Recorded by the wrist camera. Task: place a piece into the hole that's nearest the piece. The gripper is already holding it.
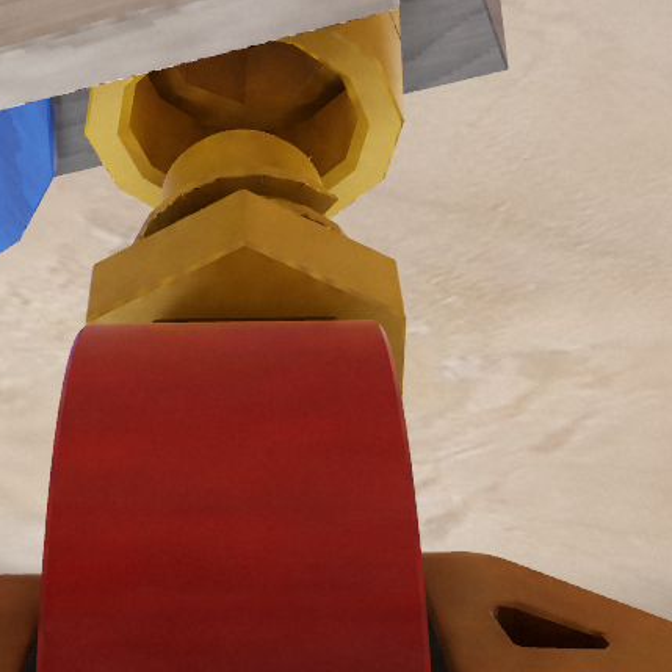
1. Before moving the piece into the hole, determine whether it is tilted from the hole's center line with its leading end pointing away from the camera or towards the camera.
away

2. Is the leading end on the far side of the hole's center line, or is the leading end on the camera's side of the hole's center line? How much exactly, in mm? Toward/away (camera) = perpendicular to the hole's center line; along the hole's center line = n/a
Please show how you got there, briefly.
Leading end at (242, 189), hole at (242, 129)
Gap along the axis ≈ 4.2 mm
Pushed straight in, it lands at (244, 158)
Its miss has a component of 28.4 px away from the camera
Scale that way ≈ 7.53 px/mm
Offset = 28.4 / 7.53 = 3.8 mm
Answer: far side, 3.8 mm

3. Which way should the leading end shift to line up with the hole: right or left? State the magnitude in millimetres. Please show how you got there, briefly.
Leading end at (242, 189), hole at (242, 129)
Gap along the axis ≈ 4.2 mm
Pushed straight in, it lands at (244, 158)
Its miss has a component of 3.8 px right
Scale that way ≈ 10.63 px/mm
Offset = 3.8 / 10.63 = 0.4 mm
Answer: left, 0.4 mm

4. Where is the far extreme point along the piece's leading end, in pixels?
(239, 254)

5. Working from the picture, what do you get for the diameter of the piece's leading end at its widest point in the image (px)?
156 px

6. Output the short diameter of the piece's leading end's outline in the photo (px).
131 px

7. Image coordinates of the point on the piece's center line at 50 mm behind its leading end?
(250, 599)
